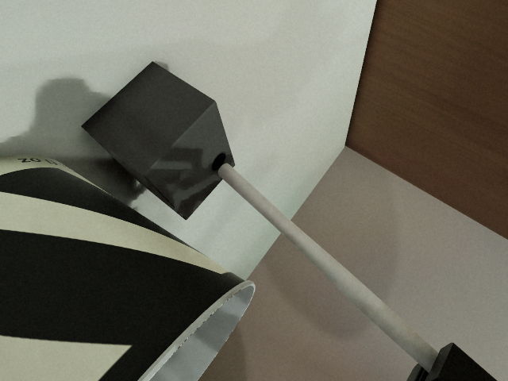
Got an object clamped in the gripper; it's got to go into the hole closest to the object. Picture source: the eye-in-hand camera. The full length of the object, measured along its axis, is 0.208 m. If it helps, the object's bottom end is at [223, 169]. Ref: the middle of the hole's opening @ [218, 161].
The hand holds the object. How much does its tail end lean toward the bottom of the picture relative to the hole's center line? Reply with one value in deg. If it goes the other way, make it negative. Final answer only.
6
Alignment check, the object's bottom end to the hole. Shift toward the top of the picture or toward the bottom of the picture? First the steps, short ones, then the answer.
Leading end at [223, 169], hole at [218, 161]
Gap along the axis ≈ 5.0 mm
Pushed straight in, it lands at [216, 164]
Its miss has a component of 3.3 px toward the bottom of the picture
Scale that way ≈ 1.96 px/mm
Offset = 3.3 / 1.96 = 1.7 mm
Answer: up
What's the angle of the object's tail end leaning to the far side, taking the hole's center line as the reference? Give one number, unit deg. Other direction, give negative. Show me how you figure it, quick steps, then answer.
If it were straight, the object would be seen about 66° from end-on
It's seen about 59° from end-on
Its tail end leans 66 - 59 = 7° to the near side, so its leading end points to the far side
Answer: -7
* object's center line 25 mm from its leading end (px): [257, 200]
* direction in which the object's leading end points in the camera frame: [-0.67, -0.61, 0.42]
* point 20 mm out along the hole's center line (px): [248, 183]
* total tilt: 10°
